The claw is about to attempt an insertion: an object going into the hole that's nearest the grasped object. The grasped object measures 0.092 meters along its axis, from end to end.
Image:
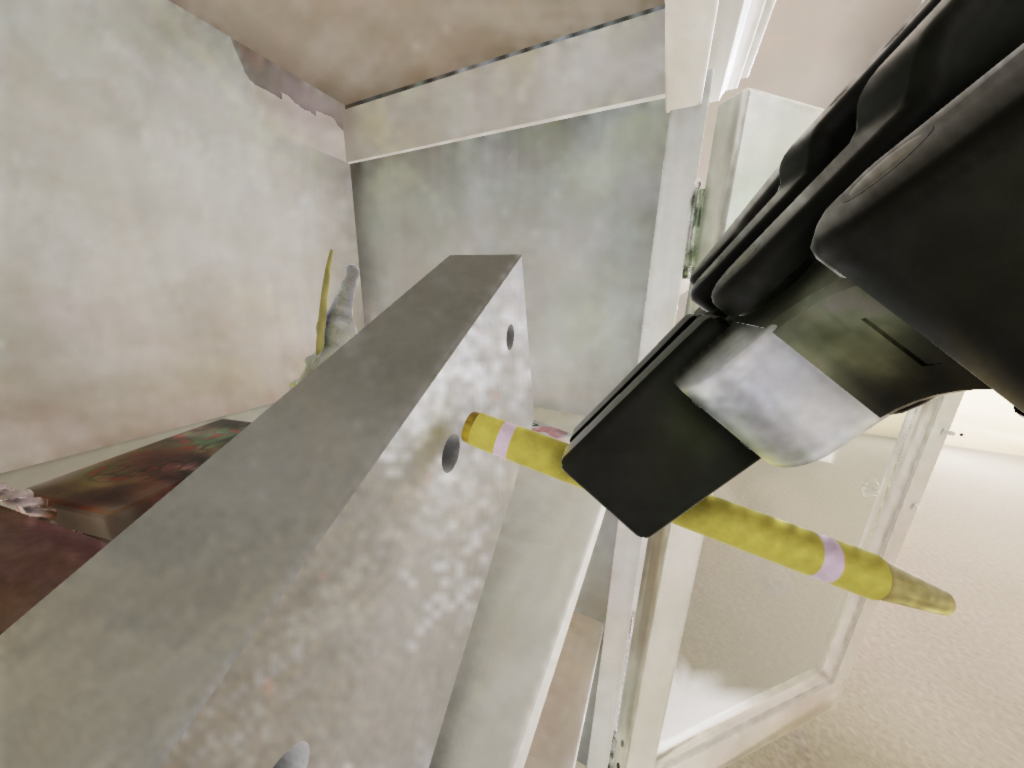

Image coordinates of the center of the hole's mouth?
[451, 453]
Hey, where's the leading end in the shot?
[467, 425]
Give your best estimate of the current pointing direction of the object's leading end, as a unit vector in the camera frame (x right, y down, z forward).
[-0.93, -0.31, 0.22]
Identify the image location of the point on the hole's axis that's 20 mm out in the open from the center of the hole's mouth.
[531, 466]
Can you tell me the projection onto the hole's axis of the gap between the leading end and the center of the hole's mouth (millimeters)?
4.4 mm
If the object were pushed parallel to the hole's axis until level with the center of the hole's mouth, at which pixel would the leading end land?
[450, 423]
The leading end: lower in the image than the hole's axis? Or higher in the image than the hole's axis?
higher
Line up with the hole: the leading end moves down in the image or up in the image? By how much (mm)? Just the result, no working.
down, 6.9 mm
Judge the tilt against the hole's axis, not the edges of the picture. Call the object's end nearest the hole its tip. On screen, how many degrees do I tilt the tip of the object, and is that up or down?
12°, down
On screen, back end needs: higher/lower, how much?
Higher, 12°
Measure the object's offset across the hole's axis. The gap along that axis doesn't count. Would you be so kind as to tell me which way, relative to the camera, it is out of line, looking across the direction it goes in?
Toward the camera
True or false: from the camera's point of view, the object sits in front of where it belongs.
True
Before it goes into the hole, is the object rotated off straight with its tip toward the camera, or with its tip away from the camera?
It's rotated with its tip toward the camera.
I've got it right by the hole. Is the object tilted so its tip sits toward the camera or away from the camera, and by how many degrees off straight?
Tip toward the camera, 5°
